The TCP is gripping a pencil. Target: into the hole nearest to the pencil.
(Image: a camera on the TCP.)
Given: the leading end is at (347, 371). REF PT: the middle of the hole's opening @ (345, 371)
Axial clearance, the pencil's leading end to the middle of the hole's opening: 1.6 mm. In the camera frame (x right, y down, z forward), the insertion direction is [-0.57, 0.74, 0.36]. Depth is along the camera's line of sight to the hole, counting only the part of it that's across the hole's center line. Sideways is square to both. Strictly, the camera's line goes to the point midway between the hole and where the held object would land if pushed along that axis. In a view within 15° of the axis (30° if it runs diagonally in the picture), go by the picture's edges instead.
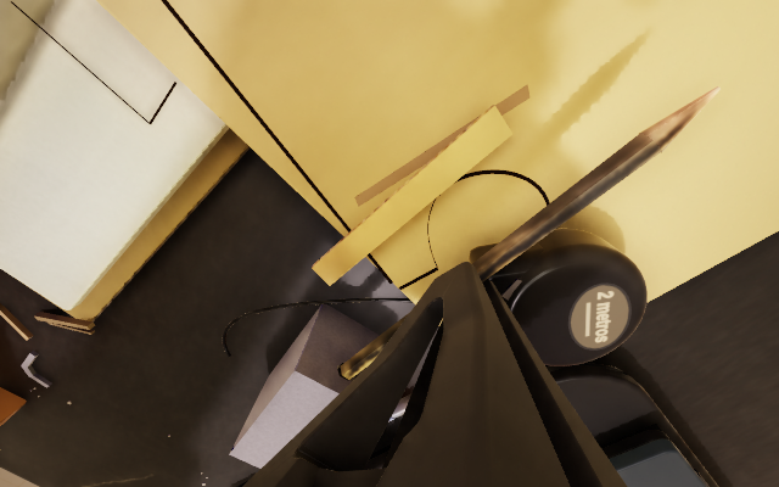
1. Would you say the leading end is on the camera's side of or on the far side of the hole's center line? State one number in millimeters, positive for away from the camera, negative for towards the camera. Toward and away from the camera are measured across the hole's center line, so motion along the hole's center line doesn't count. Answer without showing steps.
-1.0
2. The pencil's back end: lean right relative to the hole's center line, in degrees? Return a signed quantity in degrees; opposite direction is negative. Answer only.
8
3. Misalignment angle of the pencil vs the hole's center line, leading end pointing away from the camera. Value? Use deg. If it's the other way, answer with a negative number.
3
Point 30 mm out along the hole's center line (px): (387, 323)
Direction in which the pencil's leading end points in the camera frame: [-0.65, 0.62, 0.44]
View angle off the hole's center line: 47°
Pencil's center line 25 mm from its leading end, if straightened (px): (382, 331)
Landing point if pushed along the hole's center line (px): (345, 373)
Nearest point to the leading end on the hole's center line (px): (347, 369)
